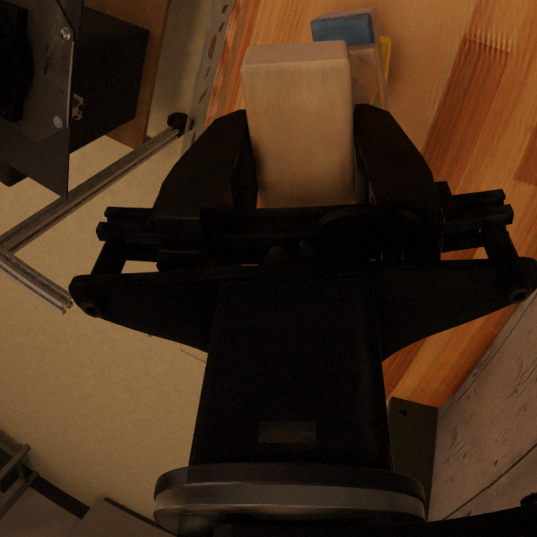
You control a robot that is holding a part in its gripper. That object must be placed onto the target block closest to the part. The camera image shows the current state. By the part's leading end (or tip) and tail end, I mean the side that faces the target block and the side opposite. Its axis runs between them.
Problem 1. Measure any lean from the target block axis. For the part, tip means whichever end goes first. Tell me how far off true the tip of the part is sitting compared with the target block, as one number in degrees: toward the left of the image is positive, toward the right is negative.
14°
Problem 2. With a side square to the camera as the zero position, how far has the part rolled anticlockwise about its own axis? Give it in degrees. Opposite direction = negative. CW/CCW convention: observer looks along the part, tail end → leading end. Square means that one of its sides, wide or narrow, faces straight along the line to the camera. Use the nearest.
5
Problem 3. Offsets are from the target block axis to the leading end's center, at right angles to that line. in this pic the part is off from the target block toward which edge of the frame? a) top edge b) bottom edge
a
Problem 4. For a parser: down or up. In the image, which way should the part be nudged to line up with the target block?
down
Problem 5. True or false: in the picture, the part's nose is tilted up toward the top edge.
True
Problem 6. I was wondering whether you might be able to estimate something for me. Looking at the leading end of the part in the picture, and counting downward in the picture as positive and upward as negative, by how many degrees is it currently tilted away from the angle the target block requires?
-13°
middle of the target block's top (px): (331, 103)
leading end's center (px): (304, 132)
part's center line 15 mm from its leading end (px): (303, 160)
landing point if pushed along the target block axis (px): (330, 96)
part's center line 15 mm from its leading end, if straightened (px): (290, 150)
